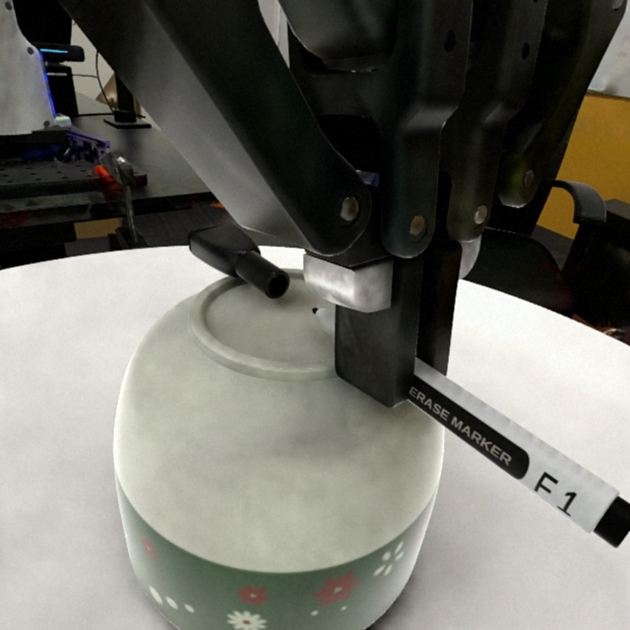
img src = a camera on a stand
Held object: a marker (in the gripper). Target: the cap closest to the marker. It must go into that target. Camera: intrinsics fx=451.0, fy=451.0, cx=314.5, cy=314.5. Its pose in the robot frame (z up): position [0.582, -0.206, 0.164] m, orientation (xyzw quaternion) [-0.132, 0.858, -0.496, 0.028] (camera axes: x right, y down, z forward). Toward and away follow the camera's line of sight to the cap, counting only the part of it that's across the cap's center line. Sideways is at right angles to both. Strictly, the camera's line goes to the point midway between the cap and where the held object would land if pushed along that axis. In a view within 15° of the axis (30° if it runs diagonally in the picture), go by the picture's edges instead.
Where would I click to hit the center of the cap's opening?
x=277, y=285
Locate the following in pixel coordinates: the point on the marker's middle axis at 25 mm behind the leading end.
x=368, y=348
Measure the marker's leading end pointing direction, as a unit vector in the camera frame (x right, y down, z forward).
[-0.62, -0.44, 0.65]
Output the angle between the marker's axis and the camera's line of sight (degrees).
49
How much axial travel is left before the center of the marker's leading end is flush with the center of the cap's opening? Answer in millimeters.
15.4 mm
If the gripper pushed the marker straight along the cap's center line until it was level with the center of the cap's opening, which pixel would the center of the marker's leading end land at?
x=282, y=287
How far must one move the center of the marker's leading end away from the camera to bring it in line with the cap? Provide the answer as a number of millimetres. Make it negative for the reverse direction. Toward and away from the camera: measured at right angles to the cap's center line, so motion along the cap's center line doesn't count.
-2.5
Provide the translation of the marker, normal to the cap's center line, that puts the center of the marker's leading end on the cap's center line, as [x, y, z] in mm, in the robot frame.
[1.2, 1.6, 1.5]
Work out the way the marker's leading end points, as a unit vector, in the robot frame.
[0.80, -0.60, 0.00]
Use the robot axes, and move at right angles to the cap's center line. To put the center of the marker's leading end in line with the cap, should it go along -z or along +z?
+z
